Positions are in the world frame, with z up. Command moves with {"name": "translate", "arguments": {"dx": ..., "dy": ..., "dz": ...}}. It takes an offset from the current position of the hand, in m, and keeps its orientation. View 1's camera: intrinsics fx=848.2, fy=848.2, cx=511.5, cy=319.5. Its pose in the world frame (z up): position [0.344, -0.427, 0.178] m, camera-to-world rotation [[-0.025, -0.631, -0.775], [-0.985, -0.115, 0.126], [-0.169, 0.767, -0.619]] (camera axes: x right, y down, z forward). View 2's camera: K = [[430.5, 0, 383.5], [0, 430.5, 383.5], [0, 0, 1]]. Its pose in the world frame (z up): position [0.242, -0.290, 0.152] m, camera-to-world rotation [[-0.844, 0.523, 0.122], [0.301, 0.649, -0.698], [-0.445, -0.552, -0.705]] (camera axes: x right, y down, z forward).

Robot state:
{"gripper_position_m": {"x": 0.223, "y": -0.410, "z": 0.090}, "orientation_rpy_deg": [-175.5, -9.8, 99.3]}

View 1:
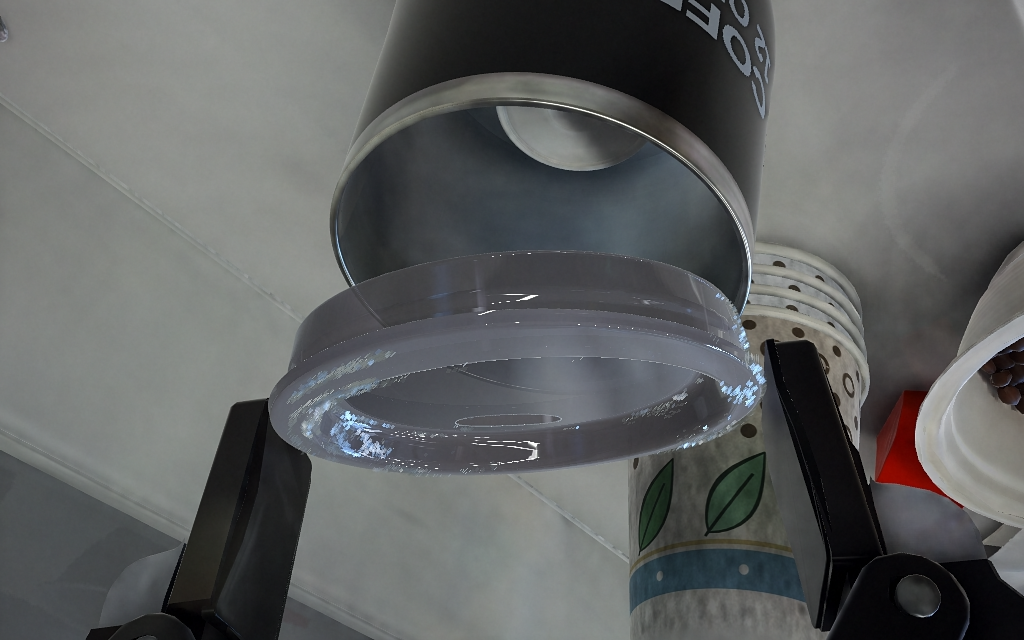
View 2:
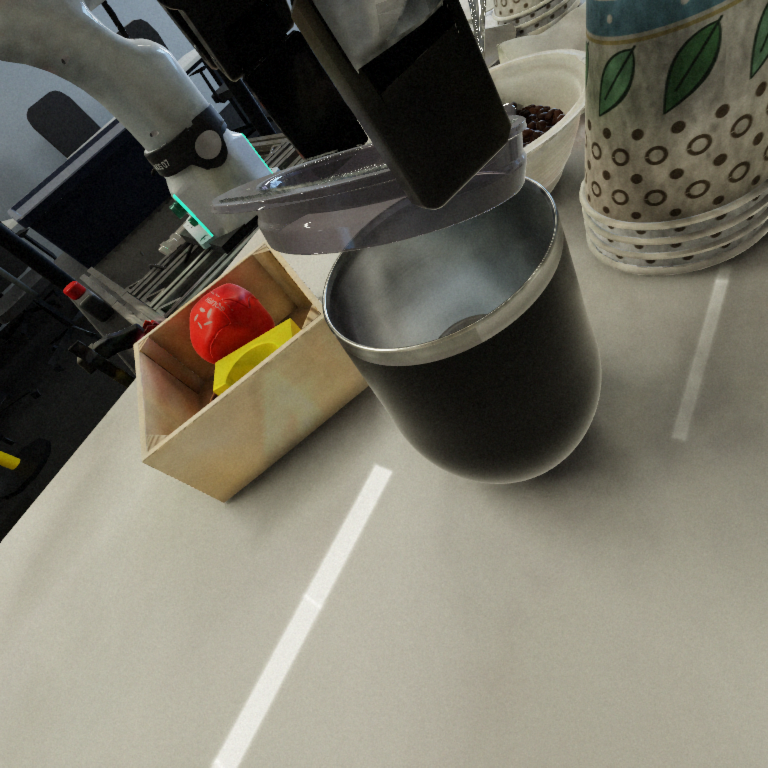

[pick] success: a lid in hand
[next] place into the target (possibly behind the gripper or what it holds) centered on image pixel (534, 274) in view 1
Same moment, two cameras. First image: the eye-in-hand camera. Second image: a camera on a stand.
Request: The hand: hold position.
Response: {"name": "translate", "arguments": {"dx": 0.000, "dy": 0.000, "dz": 0.000}}
